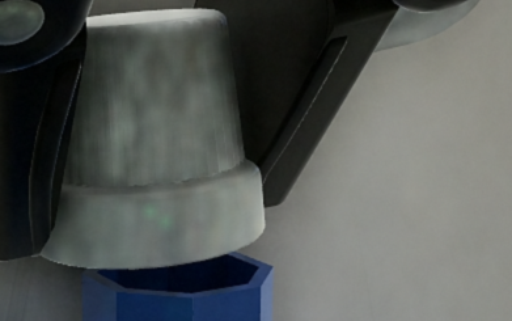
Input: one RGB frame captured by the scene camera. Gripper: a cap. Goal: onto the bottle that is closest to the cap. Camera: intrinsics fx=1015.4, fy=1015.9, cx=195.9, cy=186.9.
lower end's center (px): [149, 236]
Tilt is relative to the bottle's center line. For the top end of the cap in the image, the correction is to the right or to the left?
right
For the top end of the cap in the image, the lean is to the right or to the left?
left
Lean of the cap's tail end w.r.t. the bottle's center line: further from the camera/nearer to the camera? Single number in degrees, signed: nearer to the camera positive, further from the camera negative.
3
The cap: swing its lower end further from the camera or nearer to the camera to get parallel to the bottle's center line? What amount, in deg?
nearer, 3 degrees
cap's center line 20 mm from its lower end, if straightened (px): [149, 51]
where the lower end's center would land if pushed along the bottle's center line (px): [149, 255]
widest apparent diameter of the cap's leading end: 232 px
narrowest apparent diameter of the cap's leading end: 65 px
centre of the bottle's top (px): [179, 269]
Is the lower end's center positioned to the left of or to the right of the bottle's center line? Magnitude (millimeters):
left, 3 mm
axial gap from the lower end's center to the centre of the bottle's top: 2 mm
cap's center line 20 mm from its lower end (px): [131, 52]
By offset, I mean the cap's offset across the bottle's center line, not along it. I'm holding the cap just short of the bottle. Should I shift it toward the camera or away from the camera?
I should shift it toward the camera.
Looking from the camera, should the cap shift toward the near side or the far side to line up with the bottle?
Near side
